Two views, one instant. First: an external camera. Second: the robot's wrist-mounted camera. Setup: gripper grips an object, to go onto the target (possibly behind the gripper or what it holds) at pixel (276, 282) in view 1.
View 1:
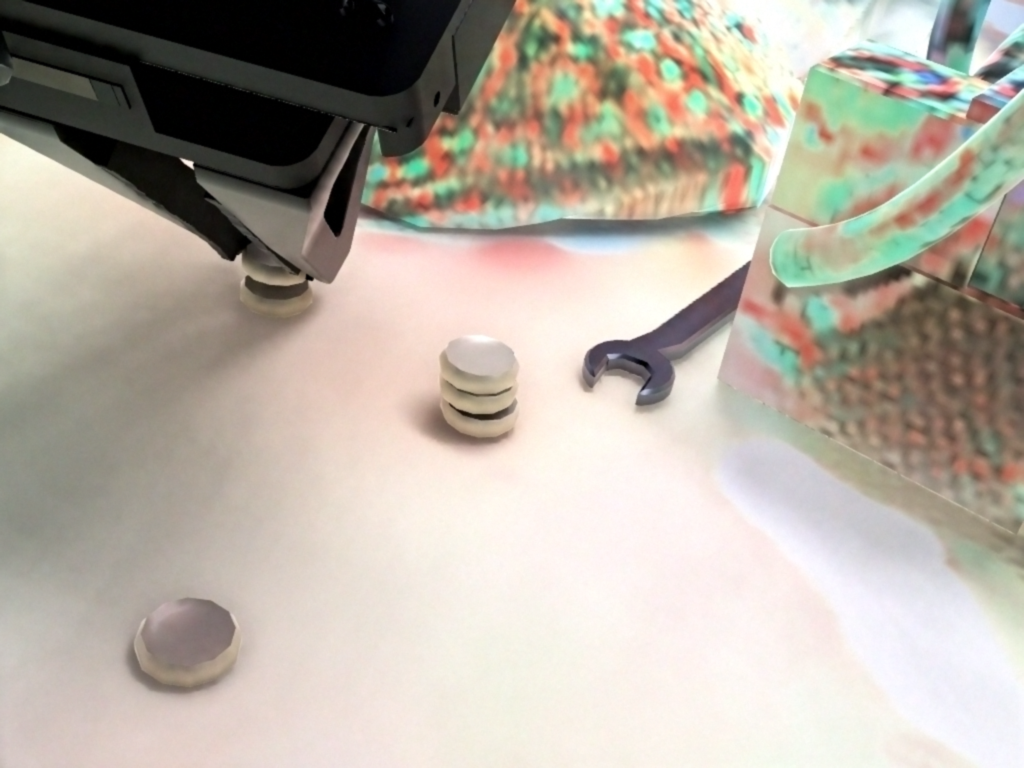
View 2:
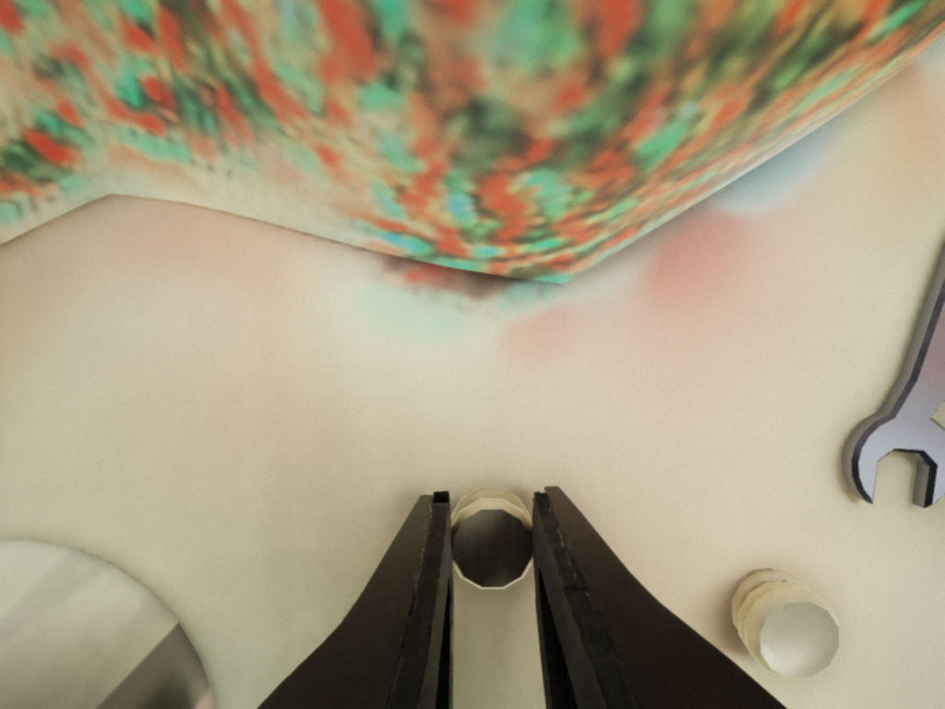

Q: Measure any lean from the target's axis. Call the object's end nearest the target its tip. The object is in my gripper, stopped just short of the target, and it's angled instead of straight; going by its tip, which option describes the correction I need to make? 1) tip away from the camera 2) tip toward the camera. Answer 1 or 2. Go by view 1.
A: 1
